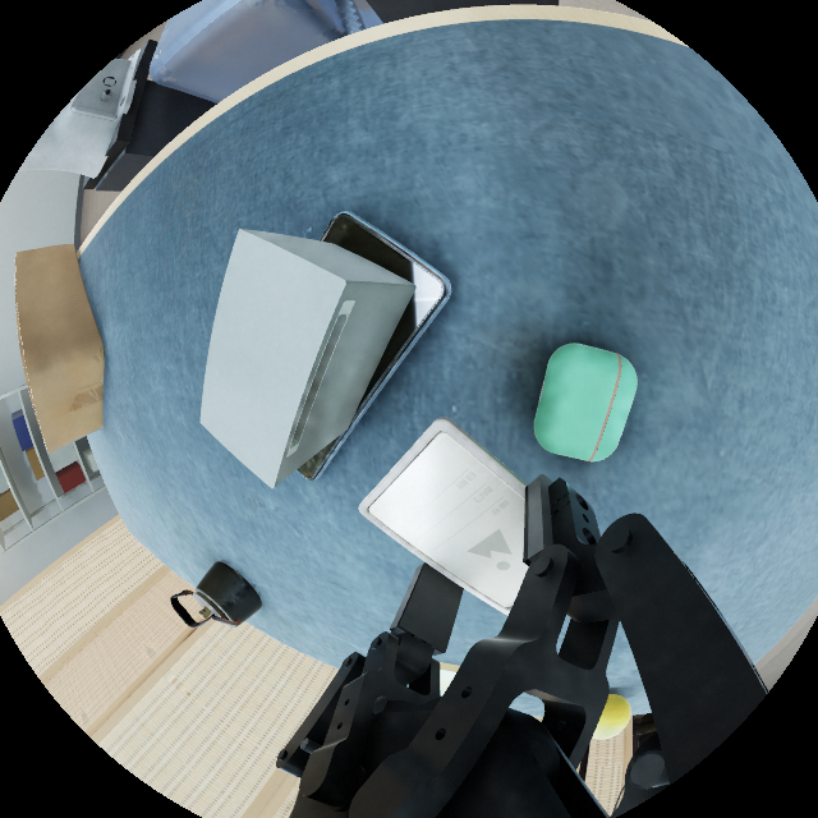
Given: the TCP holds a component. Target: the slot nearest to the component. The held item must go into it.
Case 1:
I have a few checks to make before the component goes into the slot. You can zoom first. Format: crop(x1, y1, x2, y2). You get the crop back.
crop(270, 200, 660, 590)
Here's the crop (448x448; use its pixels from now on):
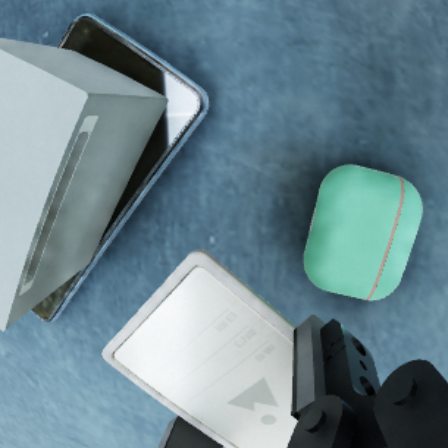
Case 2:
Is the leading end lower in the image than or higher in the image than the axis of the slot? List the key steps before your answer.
Leading end at (141, 306), slot at (51, 216)
Gap along the axis ≈ 37.4 mm
Pushed straight in, it lands at (48, 241)
Its miss has a component of 22.2 px down in the image
Scale that way ≈ 3.16 px/mm
Offset = 22.2 / 3.16 = 7.0 mm
So: Lower
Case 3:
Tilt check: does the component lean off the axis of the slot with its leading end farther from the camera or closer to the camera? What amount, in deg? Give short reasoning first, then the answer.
If it were straight, the component would be seen about 87° from end-on
It's seen about 93° from end-on
Its tail end leans 93 - 87 = 6° farther from the camera, so its leading end points closer to the camera
So: 6° closer
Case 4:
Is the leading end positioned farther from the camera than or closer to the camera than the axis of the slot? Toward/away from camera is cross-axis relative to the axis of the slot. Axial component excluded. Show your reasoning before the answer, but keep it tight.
Leading end at (141, 306), slot at (51, 216)
Gap along the axis ≈ 37.4 mm
Pushed straight in, it lands at (48, 241)
Its miss has a component of 11.5 px farther from the camera
Scale that way ≈ 1.15 px/mm
Offset = 11.5 / 1.15 = 10.0 mm
So: Farther
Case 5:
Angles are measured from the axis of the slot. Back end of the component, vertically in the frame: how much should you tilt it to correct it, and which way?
5°, up
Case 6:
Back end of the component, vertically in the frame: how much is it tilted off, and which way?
5°, down
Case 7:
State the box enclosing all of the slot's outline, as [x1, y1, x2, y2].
[22, 130, 91, 286]
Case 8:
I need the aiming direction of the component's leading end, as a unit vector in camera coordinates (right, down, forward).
[-0.77, -0.64, 0.02]
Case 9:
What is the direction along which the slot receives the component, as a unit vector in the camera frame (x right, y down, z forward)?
[-0.83, -0.55, 0.11]
